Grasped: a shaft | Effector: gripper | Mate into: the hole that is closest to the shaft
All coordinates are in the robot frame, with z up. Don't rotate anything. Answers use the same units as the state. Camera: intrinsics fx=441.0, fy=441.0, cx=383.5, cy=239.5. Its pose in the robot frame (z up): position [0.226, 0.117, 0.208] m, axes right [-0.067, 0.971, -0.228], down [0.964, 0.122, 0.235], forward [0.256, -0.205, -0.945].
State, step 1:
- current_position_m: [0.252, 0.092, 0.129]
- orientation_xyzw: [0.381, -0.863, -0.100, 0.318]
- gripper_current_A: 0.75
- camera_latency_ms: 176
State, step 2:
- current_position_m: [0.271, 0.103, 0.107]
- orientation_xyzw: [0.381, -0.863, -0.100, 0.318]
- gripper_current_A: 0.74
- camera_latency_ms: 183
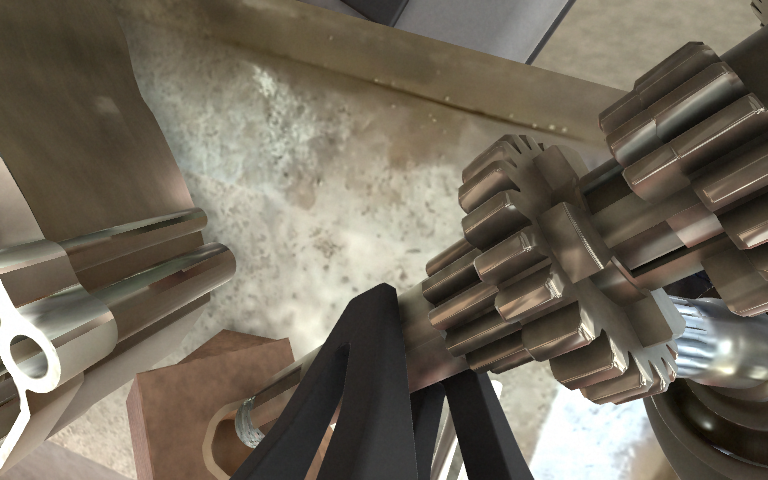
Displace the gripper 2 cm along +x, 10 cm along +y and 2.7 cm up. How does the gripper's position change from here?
[0.020, 0.100, 0.027]
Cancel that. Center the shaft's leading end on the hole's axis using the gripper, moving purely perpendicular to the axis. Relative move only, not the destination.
[0.003, -0.001, 0.005]
